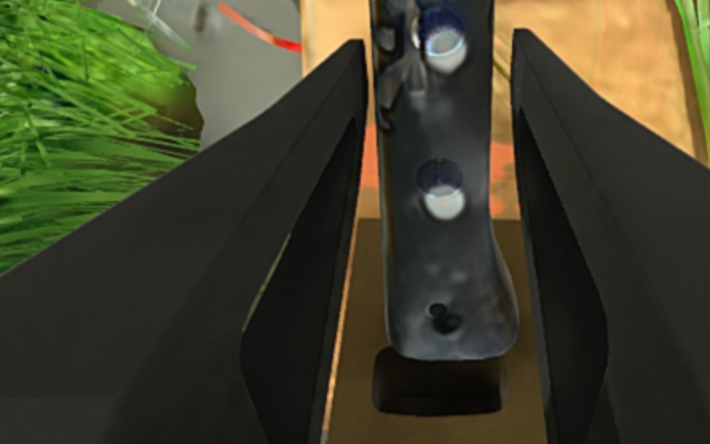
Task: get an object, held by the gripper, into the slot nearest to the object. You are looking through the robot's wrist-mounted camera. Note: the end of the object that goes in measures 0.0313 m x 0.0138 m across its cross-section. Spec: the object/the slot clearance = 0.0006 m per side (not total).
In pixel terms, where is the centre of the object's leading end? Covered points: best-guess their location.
(443, 344)

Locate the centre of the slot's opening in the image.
(440, 379)

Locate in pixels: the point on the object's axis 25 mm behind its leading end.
(453, 261)

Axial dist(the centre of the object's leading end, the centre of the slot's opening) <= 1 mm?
No

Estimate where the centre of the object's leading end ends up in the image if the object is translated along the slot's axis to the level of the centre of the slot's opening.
(441, 370)

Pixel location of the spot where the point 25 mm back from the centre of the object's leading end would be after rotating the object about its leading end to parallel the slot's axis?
(446, 284)

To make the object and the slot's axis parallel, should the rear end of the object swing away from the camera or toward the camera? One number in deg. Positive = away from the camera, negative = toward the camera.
-12

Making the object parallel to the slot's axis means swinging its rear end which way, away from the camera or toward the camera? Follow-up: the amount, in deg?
Toward, 12°

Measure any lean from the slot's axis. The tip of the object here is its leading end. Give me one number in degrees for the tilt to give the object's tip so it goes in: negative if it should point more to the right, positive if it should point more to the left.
-3°

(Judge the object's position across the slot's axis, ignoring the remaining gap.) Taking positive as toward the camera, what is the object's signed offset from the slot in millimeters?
-2 mm

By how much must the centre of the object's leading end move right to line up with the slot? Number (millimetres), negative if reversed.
0
